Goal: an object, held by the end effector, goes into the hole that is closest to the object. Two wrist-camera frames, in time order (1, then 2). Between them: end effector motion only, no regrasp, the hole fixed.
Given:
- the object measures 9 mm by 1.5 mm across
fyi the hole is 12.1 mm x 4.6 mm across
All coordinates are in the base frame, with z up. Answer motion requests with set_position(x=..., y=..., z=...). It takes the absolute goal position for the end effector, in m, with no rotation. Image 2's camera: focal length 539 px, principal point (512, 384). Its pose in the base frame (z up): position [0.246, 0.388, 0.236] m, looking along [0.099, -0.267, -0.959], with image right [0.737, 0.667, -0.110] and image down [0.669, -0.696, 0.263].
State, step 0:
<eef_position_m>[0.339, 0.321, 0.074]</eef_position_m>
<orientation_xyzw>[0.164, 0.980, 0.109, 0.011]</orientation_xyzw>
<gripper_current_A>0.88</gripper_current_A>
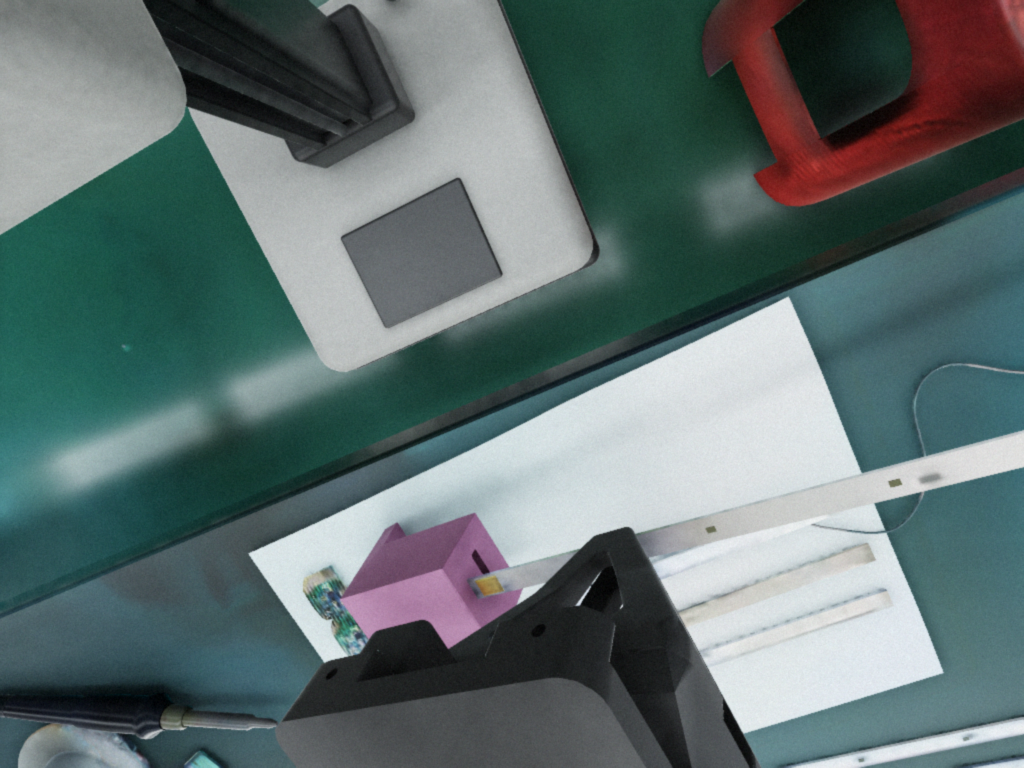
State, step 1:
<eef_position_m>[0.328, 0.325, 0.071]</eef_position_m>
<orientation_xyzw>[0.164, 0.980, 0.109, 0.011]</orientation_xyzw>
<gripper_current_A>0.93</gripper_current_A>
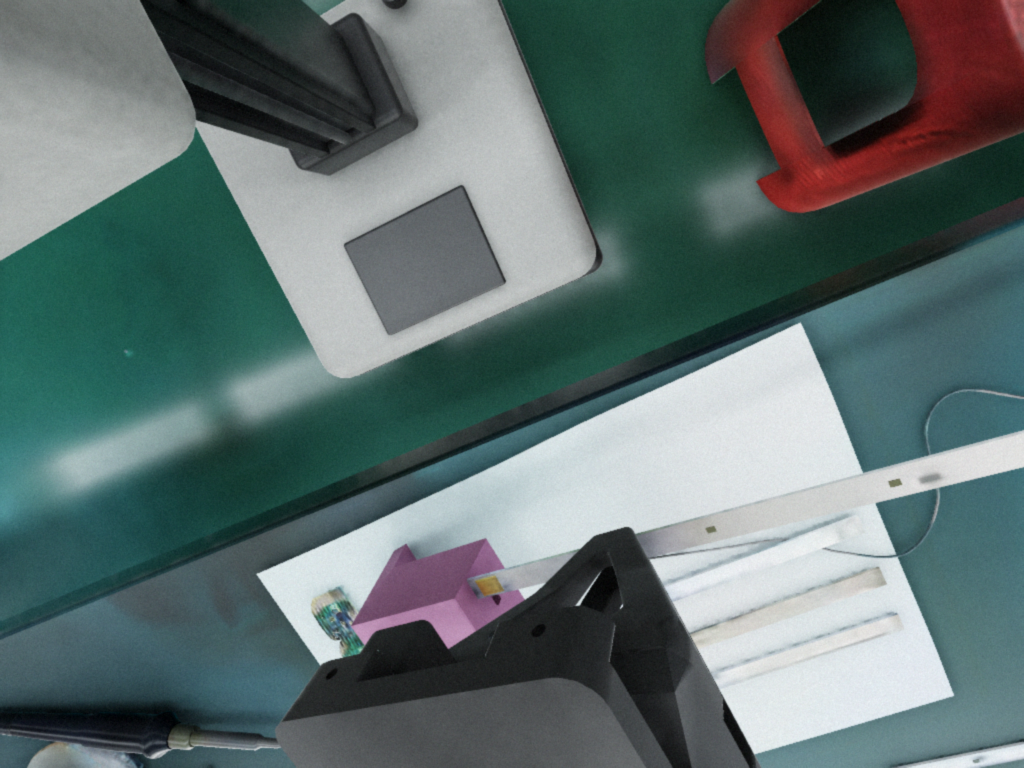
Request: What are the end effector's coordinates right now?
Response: [0.328, 0.325, 0.071]
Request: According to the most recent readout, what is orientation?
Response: [0.164, 0.980, 0.109, 0.011]
